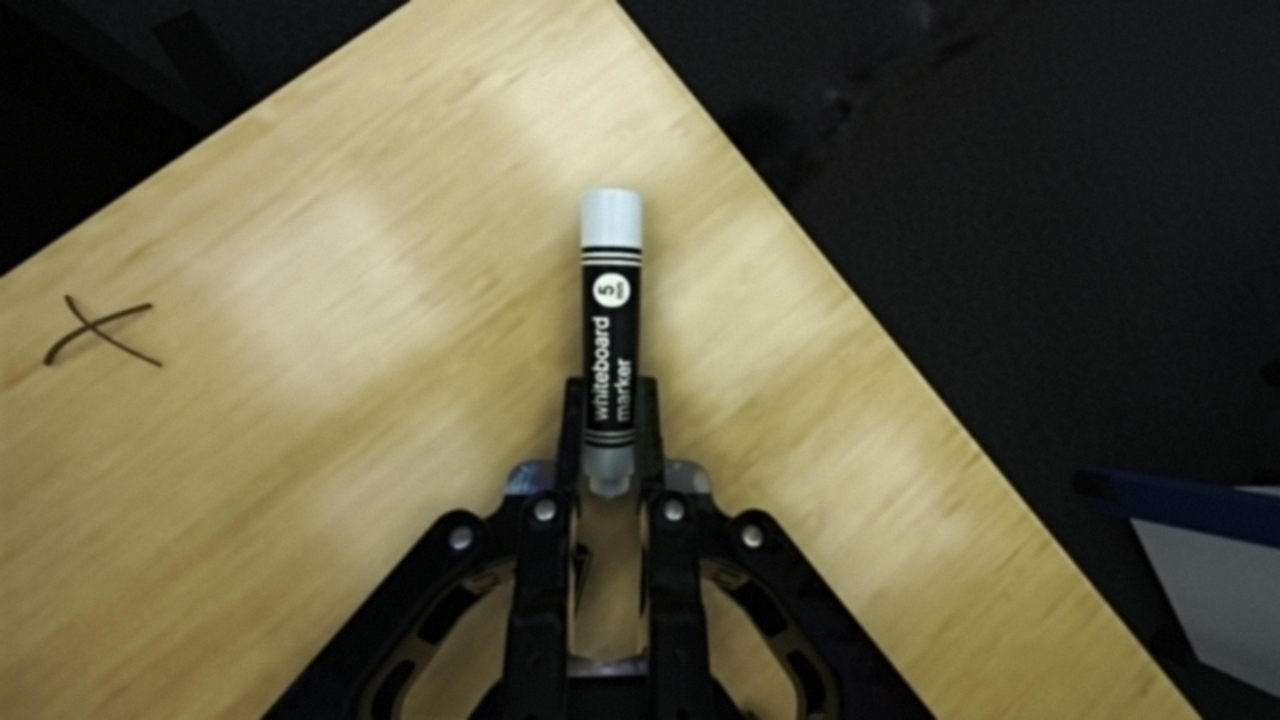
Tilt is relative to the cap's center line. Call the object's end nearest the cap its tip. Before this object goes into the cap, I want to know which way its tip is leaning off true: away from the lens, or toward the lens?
Away from the lens
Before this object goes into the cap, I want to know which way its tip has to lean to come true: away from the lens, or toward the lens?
Toward the lens
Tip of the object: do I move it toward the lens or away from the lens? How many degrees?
Toward the lens, 12.7°
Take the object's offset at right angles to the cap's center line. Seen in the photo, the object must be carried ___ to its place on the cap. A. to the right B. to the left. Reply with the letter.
B
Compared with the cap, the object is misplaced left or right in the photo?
Right
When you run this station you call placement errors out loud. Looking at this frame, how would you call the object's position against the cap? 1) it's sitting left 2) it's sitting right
2
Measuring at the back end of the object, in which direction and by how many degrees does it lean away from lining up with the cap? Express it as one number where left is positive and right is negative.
+13.7°
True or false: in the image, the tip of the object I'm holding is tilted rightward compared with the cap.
True
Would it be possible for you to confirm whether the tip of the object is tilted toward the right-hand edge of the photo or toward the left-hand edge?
It is tilted toward the right-hand edge.
